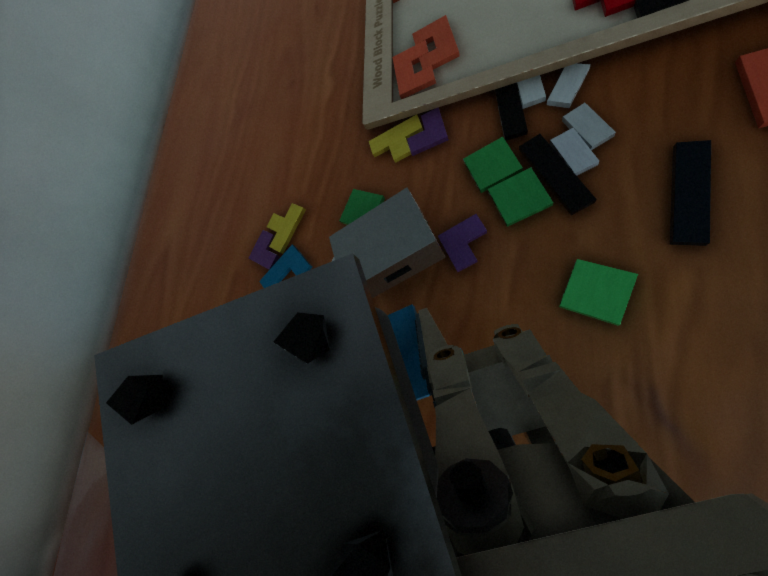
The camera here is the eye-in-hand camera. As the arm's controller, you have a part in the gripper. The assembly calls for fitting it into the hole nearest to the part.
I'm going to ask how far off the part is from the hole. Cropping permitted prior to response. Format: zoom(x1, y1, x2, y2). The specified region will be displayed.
zoom(330, 220, 520, 410)
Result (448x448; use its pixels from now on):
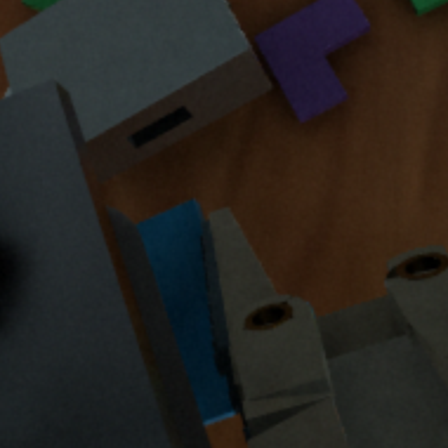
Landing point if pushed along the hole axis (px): (137, 136)
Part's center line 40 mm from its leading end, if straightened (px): (231, 384)
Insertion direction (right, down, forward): [-0.28, -0.78, 0.56]

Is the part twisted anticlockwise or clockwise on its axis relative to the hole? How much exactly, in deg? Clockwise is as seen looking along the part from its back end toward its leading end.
0°

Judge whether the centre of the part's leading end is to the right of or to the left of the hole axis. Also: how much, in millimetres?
Left, 5.6 mm

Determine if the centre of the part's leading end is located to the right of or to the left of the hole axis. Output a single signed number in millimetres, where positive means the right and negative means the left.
-5.6
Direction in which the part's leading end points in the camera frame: [-0.23, -0.83, 0.51]

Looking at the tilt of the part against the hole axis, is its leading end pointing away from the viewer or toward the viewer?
Toward
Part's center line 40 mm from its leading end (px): (220, 391)
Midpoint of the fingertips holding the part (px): (181, 278)

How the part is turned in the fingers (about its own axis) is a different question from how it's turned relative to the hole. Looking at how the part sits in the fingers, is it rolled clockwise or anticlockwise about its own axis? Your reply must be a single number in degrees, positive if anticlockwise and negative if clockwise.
10
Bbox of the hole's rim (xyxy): [125, 105, 193, 148]
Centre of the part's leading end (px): (167, 214)
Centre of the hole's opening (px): (159, 127)
